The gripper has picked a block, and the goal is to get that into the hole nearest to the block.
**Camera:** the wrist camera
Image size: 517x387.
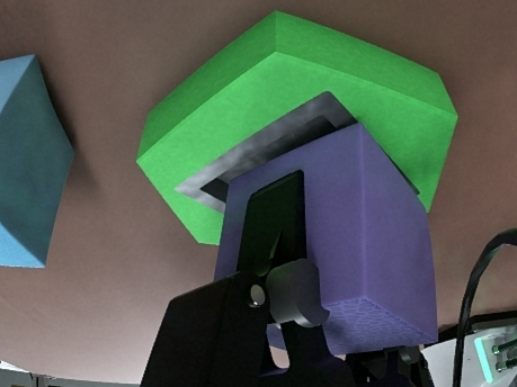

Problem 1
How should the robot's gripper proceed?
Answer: Swing the block's tail end 8 degrees right, pivoting on its leading end. Shift the block 12 mm left and 4 mm away from the camera. Then push it straight in.
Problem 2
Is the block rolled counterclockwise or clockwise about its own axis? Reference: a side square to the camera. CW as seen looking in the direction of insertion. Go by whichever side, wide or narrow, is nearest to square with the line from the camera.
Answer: counterclockwise
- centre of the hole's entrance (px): (303, 189)
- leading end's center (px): (332, 193)
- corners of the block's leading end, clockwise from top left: (228, 178), (360, 119), (426, 208), (314, 241)
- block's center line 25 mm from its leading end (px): (331, 247)
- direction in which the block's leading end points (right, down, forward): [0.00, -0.87, 0.50]
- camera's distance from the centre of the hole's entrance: 16.2 cm
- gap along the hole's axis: 6 mm
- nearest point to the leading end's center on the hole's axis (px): (304, 201)
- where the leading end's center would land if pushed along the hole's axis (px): (330, 181)
